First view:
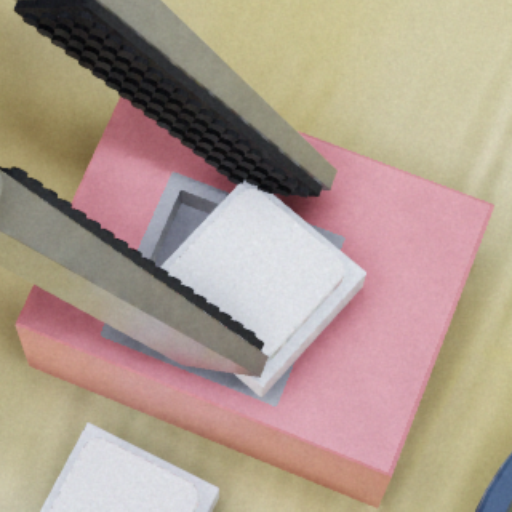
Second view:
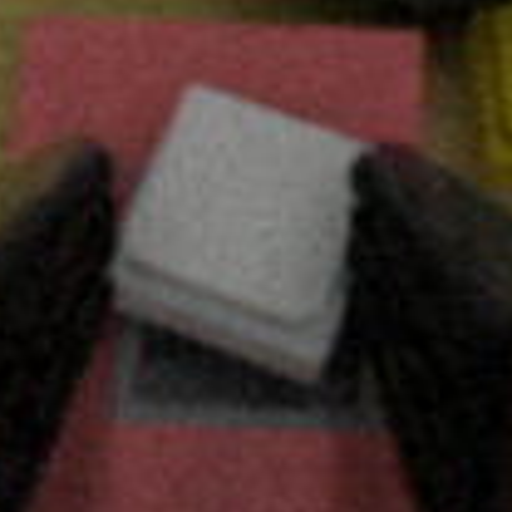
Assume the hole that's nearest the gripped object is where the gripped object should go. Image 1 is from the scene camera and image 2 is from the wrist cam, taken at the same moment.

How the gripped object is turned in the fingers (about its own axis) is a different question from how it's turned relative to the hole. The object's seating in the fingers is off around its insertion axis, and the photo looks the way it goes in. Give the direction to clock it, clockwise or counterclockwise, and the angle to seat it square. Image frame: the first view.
counterclockwise, 22°
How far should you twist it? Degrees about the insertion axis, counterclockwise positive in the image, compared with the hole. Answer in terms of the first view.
+20
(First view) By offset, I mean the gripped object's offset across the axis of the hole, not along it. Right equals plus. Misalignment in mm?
6.4 mm
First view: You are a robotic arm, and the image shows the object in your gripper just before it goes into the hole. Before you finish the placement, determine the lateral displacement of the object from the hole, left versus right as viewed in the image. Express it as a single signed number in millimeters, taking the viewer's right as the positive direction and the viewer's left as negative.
+6.4 mm
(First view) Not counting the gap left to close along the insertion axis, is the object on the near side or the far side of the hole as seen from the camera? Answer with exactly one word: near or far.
near
